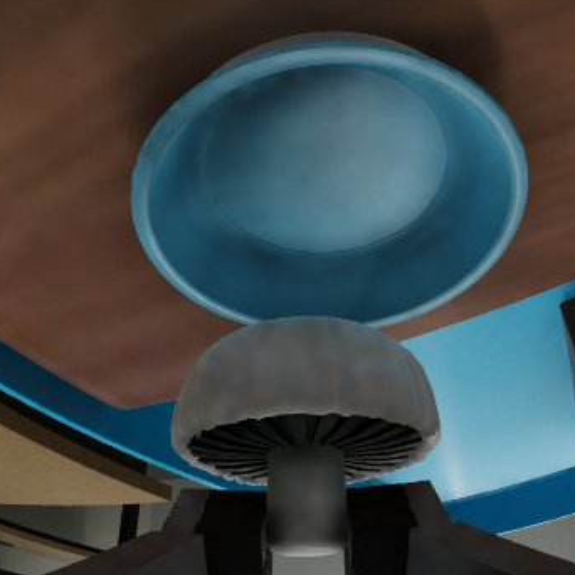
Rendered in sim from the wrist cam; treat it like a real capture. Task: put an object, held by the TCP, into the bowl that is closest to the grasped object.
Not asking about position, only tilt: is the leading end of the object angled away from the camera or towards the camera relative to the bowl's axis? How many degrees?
0 degrees

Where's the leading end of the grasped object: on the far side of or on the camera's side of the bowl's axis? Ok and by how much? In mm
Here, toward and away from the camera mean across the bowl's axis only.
Far side, 17.7 mm

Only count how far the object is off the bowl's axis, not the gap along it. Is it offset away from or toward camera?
Away

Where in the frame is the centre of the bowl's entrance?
(333,230)

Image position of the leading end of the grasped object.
(304,361)

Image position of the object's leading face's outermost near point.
(299,309)

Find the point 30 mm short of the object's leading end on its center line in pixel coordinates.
(306,520)

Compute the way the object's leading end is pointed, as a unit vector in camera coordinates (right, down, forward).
[0.01, -0.70, 0.71]

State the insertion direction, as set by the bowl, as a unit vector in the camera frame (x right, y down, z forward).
[0.02, -0.70, 0.72]

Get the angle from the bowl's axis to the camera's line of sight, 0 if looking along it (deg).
48 degrees

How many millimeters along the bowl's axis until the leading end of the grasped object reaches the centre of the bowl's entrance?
16.6 mm

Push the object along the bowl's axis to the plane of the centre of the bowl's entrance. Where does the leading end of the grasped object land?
(302,290)
